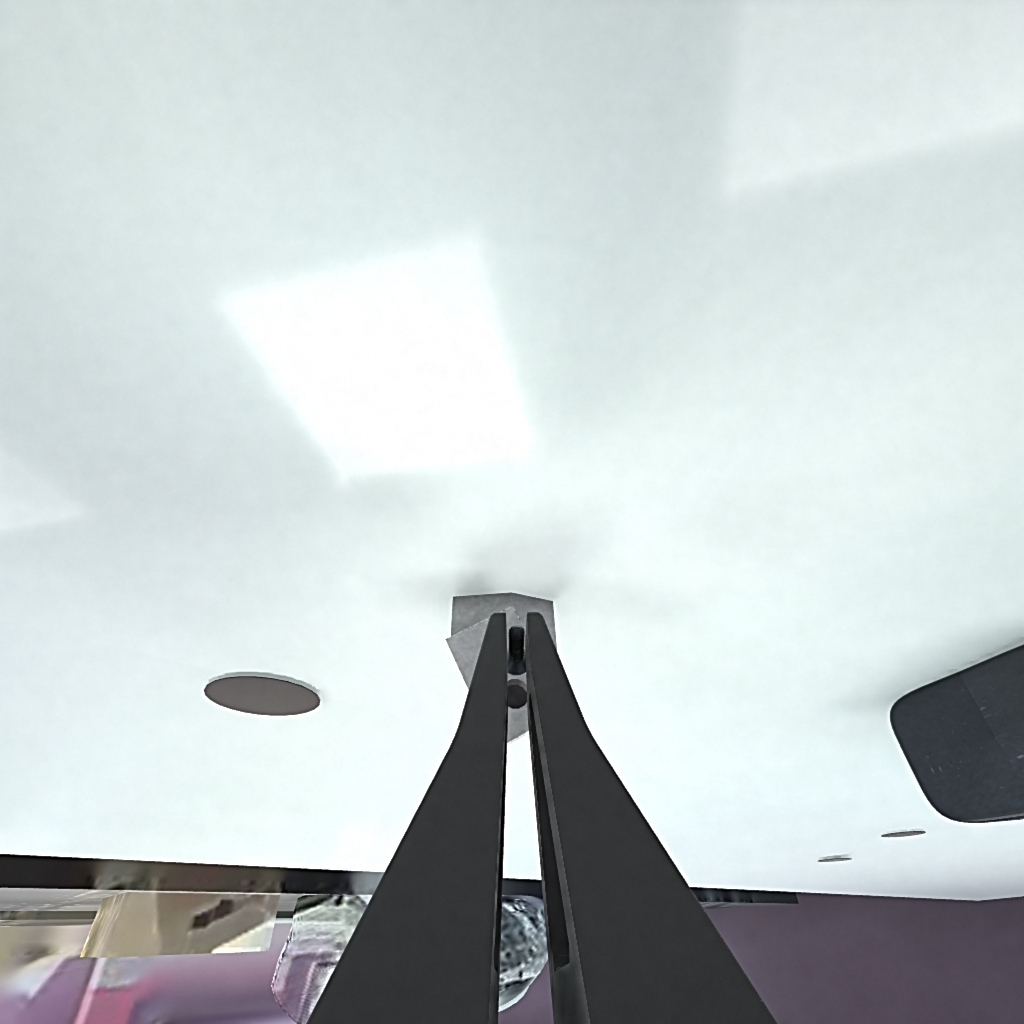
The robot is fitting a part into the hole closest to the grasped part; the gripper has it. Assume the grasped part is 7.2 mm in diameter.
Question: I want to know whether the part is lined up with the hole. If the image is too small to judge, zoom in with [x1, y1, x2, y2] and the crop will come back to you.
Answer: [450, 580, 600, 730]
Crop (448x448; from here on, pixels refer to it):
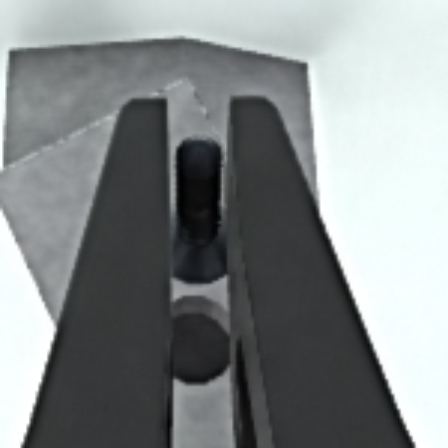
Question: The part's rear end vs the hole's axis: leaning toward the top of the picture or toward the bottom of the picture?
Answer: up
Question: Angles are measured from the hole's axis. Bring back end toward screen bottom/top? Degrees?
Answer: Toward screen bottom, 11°
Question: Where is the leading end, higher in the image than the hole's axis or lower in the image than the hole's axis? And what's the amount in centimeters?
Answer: 0.30 cm higher
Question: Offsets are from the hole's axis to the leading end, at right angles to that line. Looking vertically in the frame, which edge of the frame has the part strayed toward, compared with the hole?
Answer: The top edge
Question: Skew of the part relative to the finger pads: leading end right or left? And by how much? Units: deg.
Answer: 0°
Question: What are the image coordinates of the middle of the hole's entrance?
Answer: (194, 339)
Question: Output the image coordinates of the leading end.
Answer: (196, 242)
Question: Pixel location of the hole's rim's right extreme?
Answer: (237, 339)
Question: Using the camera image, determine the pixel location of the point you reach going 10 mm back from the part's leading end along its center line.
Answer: (198, 192)
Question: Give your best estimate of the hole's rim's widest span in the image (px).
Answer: 90
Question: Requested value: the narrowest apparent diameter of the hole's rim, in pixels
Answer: 84
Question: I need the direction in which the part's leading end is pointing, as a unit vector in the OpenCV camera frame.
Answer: [0.00, 0.61, 0.79]
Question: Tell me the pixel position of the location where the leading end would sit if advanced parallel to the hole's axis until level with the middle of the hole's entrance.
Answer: (191, 308)
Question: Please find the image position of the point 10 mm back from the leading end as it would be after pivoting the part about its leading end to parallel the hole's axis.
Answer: (199, 217)
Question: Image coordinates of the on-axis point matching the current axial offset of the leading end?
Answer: (201, 280)
